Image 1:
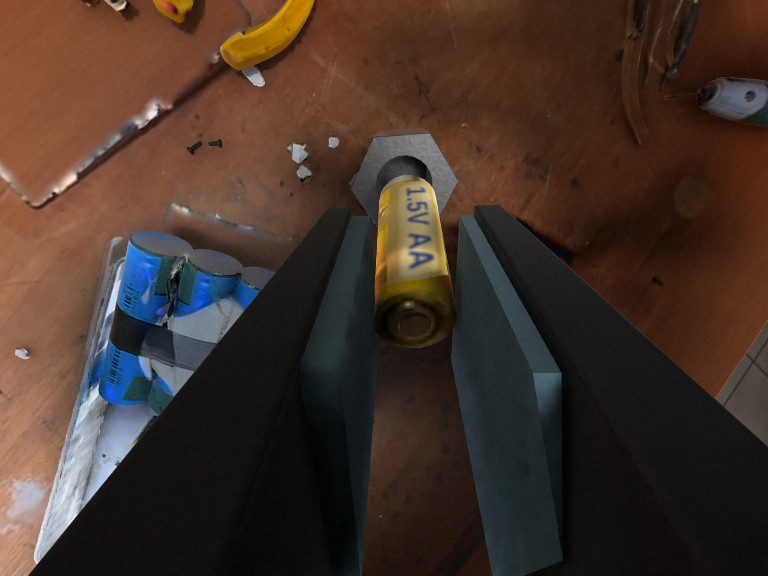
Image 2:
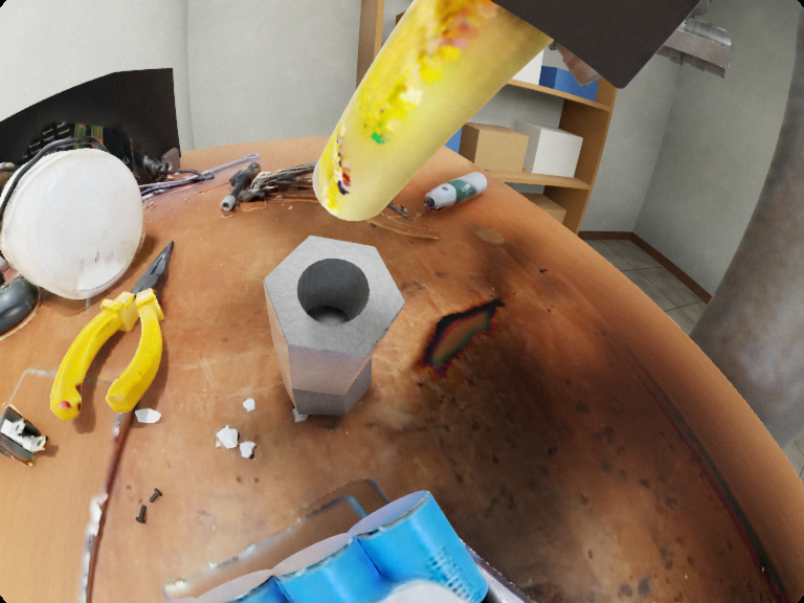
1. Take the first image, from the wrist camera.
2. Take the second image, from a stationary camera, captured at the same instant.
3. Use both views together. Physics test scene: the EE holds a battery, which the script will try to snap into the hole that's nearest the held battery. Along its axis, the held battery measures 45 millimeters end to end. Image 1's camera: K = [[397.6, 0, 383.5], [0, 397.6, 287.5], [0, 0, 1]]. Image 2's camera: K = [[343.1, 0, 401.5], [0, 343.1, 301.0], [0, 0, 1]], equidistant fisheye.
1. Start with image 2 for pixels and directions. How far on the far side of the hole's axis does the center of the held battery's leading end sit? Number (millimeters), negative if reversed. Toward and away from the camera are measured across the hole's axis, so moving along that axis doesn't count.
0.9
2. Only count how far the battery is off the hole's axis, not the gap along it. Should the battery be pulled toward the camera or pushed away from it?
pulled
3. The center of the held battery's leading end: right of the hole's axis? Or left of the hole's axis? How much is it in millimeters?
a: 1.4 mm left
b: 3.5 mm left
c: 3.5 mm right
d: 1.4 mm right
a
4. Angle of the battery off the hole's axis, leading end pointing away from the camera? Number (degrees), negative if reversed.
8
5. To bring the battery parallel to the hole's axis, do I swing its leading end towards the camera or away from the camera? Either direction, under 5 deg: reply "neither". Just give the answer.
towards
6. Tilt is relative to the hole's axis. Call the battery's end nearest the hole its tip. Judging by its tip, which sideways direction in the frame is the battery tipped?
Left
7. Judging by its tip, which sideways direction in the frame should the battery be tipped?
Right
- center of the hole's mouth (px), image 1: (404, 185)
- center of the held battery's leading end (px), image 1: (407, 200)
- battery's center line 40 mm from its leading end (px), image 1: (414, 305)
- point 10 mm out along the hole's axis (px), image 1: (404, 190)
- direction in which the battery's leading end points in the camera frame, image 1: [0.02, -0.64, 0.77]
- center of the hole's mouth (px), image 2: (335, 290)
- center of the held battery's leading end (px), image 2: (352, 187)
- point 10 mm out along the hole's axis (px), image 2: (340, 268)
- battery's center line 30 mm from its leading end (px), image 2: (458, 49)
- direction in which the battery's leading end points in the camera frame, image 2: [-0.48, 0.27, 0.83]
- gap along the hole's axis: 33.3 mm
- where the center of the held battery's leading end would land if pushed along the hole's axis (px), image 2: (330, 286)
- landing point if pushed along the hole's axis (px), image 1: (404, 179)
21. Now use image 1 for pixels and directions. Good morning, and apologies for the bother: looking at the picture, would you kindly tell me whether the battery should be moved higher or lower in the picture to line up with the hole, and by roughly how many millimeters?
Lower, by 1.7 mm
